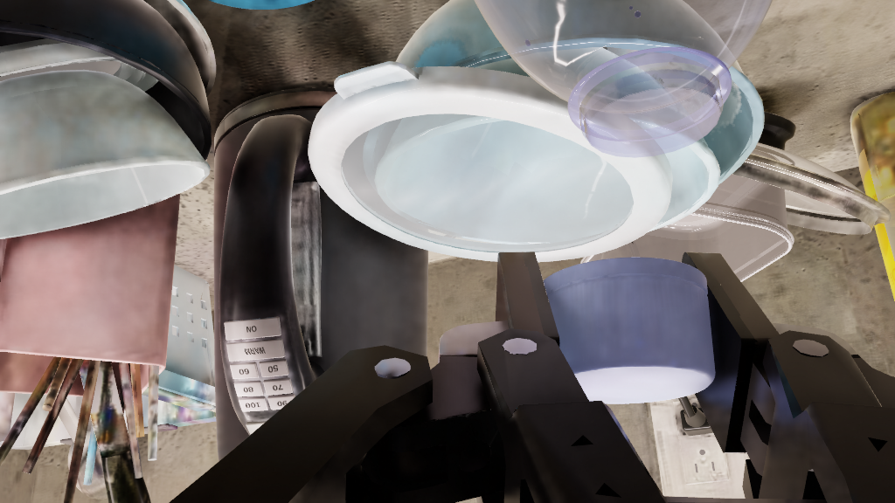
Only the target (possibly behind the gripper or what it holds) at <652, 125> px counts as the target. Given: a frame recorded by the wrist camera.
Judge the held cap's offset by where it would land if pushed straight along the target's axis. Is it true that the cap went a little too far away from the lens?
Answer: Yes
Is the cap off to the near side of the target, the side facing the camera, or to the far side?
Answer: far
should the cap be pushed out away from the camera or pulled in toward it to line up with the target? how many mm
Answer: pulled in toward the camera, 4.4 mm
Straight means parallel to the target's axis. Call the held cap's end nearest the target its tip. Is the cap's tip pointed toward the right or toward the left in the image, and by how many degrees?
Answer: Toward the right, 3.0°
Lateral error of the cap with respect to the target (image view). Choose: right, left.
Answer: Left
